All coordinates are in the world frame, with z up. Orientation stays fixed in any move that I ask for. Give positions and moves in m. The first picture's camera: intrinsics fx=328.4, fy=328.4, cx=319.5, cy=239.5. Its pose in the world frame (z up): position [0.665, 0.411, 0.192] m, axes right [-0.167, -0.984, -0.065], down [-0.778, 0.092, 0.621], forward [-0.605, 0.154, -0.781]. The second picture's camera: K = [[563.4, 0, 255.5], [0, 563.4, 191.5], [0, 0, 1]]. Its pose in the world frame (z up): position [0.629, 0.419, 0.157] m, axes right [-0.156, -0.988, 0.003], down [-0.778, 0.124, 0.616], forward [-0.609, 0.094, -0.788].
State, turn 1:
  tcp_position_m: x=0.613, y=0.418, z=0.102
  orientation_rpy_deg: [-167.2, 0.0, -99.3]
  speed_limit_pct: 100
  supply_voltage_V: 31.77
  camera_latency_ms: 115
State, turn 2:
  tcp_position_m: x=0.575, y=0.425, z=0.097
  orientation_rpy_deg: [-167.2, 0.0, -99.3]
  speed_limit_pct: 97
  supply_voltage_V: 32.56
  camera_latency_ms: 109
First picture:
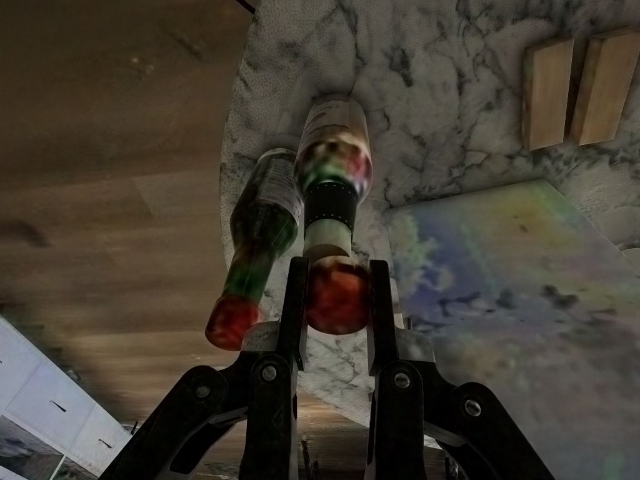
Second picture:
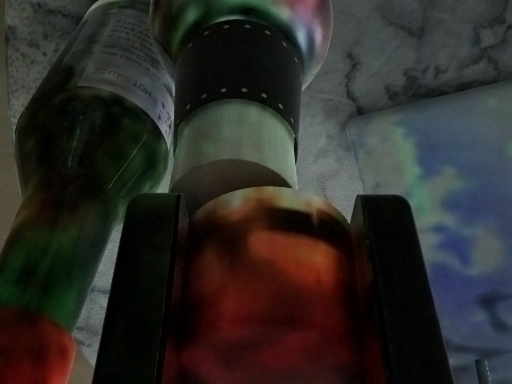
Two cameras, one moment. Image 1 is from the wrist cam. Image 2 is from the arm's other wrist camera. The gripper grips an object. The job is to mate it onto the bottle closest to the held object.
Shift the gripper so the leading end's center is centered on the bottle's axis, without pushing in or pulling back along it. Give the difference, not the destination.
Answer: x=0.000, y=0.005, z=0.000
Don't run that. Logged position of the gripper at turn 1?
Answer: x=0.613, y=0.418, z=0.102
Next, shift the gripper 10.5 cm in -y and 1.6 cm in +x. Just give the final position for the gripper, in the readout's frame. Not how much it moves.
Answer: x=0.591, y=0.320, z=0.097
